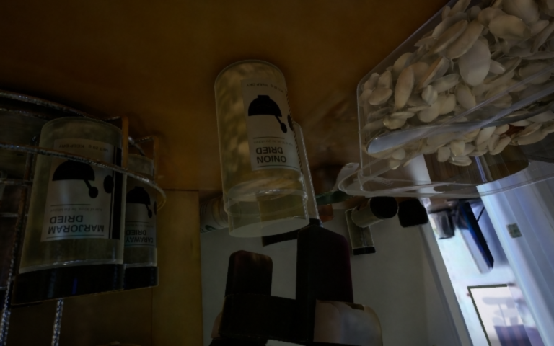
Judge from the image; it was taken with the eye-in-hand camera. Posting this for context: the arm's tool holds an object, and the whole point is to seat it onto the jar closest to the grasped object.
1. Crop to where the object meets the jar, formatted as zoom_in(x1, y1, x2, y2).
zoom_in(140, 106, 380, 346)
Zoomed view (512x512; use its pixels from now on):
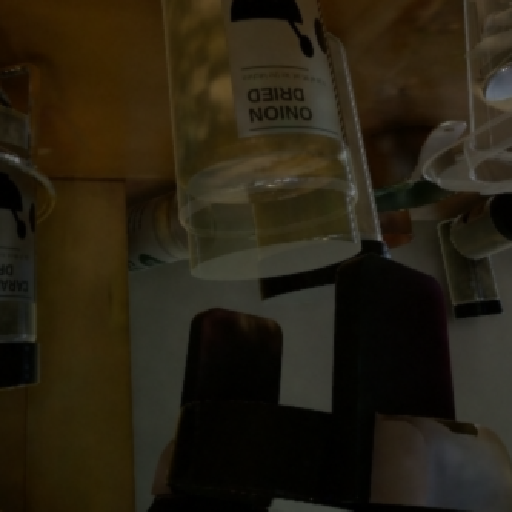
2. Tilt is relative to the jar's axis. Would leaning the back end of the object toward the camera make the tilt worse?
Yes
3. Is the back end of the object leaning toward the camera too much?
Yes
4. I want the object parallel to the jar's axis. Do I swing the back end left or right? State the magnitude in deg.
16° right
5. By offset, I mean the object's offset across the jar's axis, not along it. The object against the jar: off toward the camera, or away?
toward the camera
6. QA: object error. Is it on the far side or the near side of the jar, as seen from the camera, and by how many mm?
Near side, 14.3 mm
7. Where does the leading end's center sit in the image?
[298, 429]
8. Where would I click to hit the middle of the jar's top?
[277, 263]
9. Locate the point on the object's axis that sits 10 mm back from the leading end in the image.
[290, 490]
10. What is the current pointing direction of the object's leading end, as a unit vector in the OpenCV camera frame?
[0.14, -0.82, 0.55]
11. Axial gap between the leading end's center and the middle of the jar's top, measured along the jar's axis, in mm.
33.5 mm
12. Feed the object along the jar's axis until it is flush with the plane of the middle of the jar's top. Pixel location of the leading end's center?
[274, 251]
